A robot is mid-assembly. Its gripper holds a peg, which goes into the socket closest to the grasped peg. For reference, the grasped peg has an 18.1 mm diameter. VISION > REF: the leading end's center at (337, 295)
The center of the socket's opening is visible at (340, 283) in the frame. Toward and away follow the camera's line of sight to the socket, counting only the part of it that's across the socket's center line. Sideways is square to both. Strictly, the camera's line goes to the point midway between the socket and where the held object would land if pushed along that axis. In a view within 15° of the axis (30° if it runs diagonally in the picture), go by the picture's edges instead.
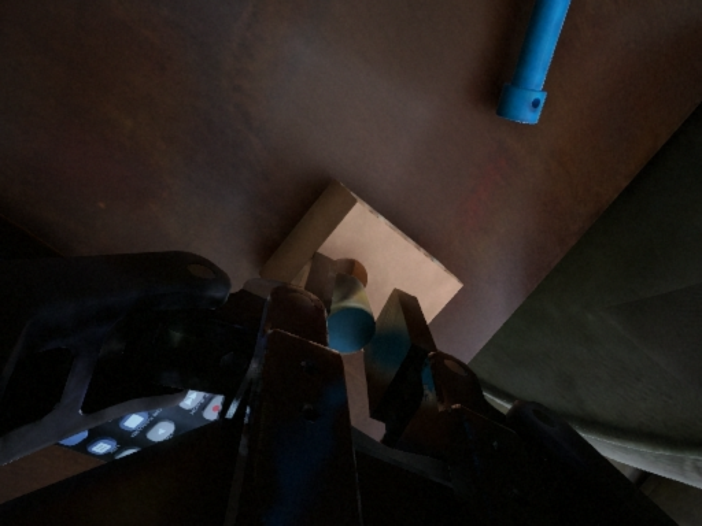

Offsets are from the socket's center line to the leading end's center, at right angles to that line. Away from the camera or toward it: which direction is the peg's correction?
Toward the camera.
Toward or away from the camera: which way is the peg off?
Away from the camera
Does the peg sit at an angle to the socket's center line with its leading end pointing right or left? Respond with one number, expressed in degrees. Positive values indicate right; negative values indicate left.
11
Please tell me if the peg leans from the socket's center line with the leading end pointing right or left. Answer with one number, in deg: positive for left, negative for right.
-11
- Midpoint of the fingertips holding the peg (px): (350, 303)
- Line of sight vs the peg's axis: 35 deg
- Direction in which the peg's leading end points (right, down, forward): [-0.16, -0.50, 0.85]
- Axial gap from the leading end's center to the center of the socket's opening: 2.7 mm
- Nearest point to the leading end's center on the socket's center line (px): (343, 288)
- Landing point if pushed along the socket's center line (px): (334, 291)
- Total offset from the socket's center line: 3.3 mm
